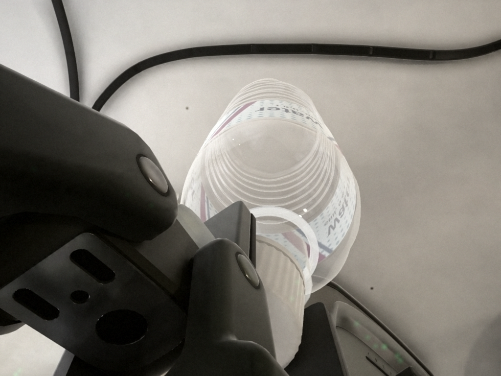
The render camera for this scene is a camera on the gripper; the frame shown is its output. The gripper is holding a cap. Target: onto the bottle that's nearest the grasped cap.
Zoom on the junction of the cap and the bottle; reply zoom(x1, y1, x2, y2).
zoom(180, 156, 400, 376)
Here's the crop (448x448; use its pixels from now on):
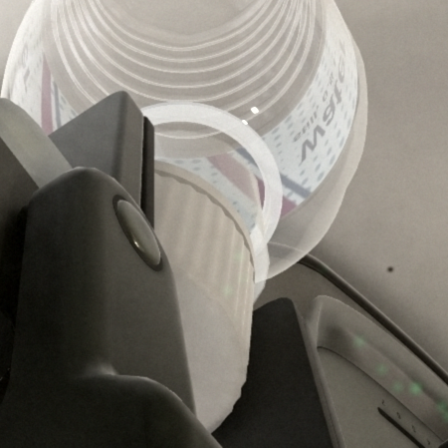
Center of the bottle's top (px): (178, 262)
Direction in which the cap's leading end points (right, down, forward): [0.14, -0.35, 0.93]
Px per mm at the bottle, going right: 8.1
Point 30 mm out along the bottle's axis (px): (176, 438)
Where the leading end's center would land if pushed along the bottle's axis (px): (140, 244)

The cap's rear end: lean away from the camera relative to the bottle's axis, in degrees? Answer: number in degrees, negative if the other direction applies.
+1

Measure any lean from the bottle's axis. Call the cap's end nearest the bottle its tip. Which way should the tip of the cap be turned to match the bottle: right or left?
Left

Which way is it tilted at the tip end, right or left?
right

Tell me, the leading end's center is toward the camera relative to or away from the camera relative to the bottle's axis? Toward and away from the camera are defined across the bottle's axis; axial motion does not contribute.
Toward
